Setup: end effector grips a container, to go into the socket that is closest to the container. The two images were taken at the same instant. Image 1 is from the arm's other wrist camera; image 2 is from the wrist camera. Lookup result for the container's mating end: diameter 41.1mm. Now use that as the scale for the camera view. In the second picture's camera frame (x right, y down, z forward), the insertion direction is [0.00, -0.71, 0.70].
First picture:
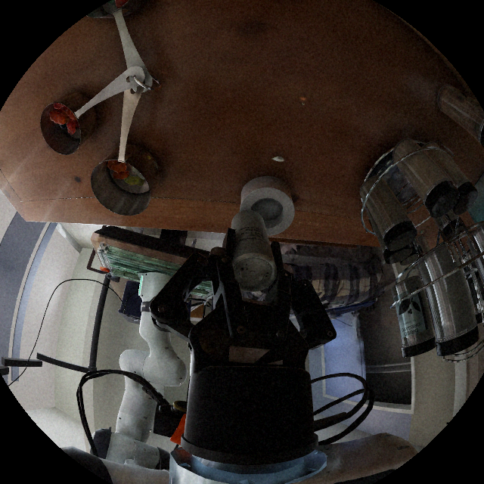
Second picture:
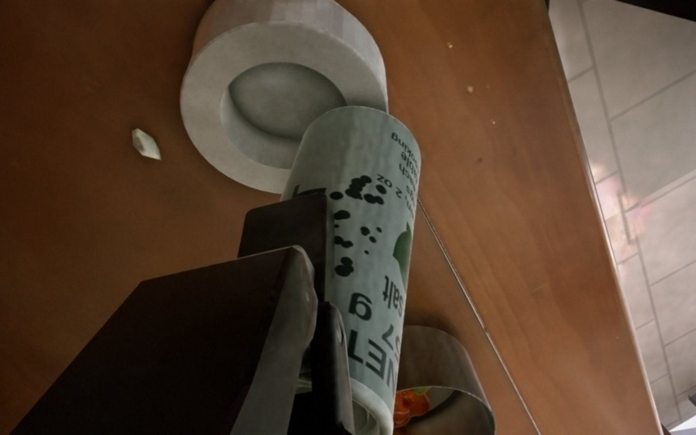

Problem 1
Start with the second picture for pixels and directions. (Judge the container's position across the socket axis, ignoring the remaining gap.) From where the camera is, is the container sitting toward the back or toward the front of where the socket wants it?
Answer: back

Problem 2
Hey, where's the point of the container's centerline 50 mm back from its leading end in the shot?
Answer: (334, 266)

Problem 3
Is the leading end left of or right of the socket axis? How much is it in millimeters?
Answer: Right, 25.9 mm

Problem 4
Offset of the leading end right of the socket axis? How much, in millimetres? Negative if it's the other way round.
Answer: 25.9

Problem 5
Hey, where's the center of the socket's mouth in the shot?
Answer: (285, 119)

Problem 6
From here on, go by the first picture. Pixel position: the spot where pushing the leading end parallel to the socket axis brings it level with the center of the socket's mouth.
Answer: (247, 222)

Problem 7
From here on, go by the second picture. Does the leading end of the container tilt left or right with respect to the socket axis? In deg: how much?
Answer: Right, 9 degrees

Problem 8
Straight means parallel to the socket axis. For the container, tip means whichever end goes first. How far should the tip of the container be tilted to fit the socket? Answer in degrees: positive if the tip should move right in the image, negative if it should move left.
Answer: -9°

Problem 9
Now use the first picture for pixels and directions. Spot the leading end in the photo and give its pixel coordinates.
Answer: (247, 224)

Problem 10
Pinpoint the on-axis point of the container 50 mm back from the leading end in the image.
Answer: (250, 245)

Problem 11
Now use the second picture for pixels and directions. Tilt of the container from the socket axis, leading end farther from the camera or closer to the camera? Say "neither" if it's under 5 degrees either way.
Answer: neither

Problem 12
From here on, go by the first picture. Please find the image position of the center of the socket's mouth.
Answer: (267, 213)

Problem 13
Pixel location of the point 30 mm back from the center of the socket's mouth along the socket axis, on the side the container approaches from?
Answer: (267, 227)

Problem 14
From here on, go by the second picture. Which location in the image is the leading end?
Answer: (360, 155)

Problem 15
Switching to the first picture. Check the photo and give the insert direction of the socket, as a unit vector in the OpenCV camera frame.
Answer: [0.09, -0.62, 0.78]

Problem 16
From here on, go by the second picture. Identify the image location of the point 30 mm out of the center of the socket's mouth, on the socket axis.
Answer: (277, 180)

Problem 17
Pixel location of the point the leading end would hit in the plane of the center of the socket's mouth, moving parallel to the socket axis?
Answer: (360, 147)

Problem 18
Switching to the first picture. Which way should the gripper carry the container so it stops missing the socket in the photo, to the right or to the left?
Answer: It should carry it to the right.

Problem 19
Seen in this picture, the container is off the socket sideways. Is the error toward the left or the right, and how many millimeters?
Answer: Toward the left, 23.7 mm

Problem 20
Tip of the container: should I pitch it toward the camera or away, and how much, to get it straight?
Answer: Toward, 7°

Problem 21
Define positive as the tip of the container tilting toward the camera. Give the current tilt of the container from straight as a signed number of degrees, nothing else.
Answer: -7
